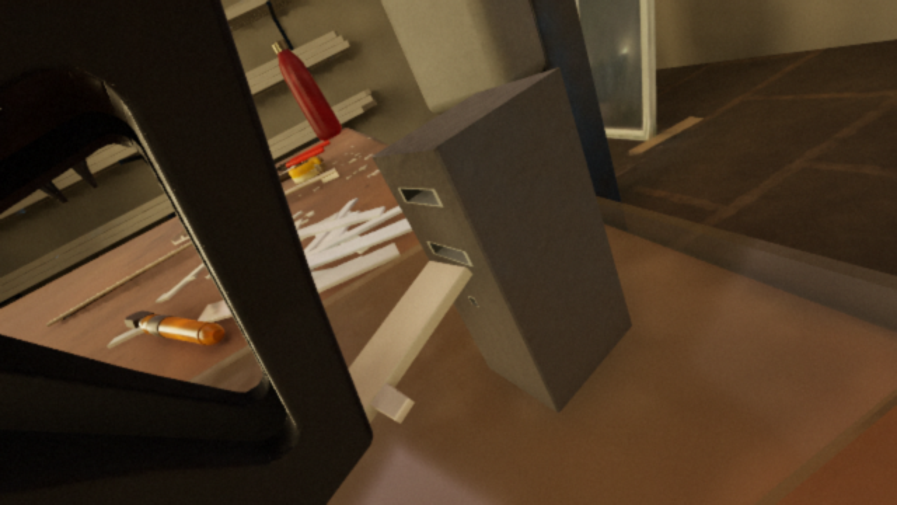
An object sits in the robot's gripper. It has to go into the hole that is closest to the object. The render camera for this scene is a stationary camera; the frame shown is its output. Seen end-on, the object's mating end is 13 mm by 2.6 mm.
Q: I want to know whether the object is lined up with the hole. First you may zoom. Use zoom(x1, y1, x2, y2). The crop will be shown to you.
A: zoom(260, 140, 530, 410)
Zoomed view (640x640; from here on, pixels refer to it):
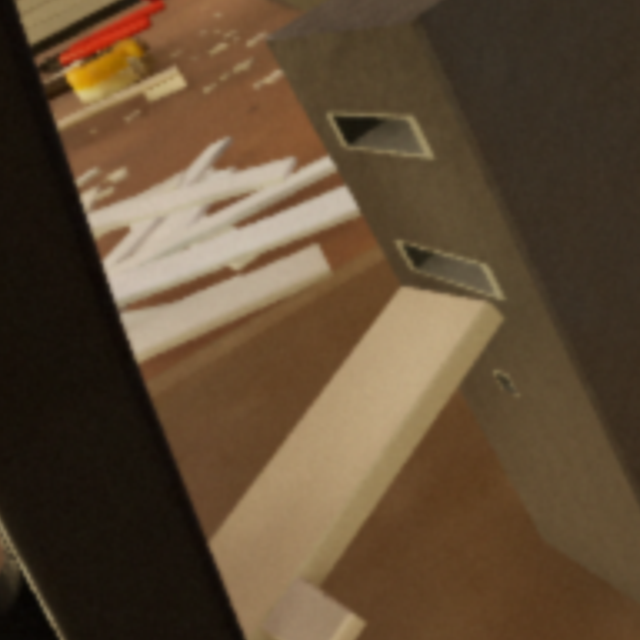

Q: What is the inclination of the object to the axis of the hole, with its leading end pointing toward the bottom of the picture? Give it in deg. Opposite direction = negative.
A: -14
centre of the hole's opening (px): [445, 267]
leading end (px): [450, 299]
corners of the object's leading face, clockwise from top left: [402, 282], [488, 300], [504, 318], [417, 299]
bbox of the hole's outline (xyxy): [400, 242, 496, 296]
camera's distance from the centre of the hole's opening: 8.2 cm
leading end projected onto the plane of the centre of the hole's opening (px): [460, 292]
